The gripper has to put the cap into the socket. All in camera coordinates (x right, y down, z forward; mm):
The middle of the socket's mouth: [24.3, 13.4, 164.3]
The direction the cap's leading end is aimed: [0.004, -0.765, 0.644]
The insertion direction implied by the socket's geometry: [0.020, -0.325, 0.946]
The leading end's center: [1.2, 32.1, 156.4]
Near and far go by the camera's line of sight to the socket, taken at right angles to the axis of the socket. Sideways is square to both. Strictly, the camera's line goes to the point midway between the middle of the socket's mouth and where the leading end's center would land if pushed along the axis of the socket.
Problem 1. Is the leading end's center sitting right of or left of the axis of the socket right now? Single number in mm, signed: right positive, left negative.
-25
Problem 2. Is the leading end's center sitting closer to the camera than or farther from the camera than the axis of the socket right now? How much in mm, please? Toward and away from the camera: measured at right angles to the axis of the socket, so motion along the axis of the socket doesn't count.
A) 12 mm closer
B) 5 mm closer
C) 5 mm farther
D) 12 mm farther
D
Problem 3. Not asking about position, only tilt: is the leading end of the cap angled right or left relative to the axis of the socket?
right
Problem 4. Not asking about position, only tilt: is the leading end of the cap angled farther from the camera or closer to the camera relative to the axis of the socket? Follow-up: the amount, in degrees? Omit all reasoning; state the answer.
closer, 31°
